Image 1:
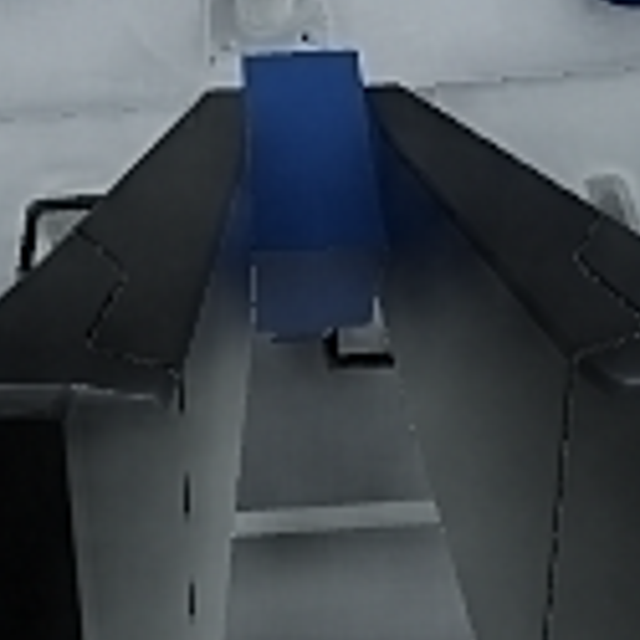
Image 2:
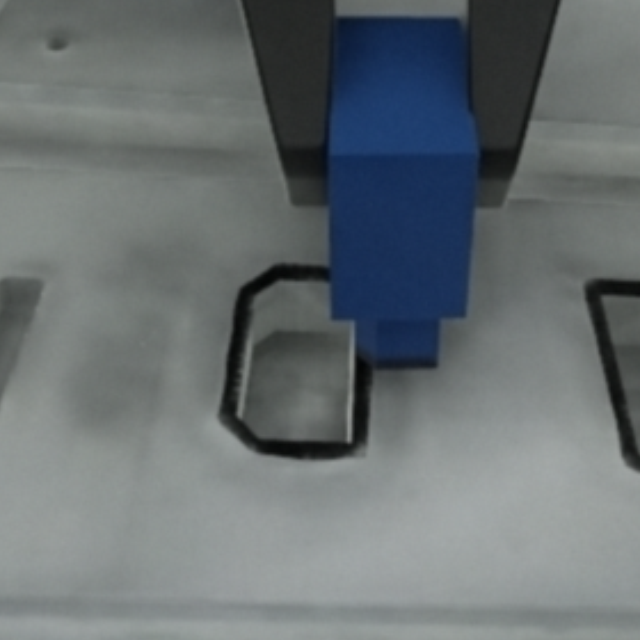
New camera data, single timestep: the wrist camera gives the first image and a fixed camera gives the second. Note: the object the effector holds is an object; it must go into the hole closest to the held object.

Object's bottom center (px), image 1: (300, 266)
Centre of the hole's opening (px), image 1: (376, 265)
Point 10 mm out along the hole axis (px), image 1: (376, 224)
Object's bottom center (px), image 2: (394, 302)
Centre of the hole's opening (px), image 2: (300, 351)
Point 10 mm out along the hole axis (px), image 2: (306, 278)
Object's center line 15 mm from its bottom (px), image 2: (397, 184)
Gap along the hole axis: 5 mm
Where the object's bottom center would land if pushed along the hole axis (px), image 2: (388, 339)
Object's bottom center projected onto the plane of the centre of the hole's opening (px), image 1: (302, 287)
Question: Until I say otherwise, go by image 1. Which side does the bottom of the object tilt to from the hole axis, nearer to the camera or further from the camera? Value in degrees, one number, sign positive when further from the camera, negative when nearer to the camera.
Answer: 1
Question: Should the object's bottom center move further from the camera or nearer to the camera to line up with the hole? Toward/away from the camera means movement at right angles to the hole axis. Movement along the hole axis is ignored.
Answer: Further
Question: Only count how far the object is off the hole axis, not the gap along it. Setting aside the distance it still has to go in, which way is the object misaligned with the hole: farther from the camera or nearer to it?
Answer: Nearer
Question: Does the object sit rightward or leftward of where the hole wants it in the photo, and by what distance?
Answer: Leftward, 9 mm
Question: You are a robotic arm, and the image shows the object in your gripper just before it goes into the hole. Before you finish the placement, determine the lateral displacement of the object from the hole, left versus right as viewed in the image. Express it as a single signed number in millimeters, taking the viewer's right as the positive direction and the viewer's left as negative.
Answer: -9 mm
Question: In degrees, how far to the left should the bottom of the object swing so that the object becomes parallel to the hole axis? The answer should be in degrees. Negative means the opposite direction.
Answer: -5
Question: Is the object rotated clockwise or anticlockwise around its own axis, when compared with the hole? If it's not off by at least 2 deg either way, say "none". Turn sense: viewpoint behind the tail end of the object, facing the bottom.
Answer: none
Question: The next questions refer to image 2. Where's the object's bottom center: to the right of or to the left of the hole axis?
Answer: Right
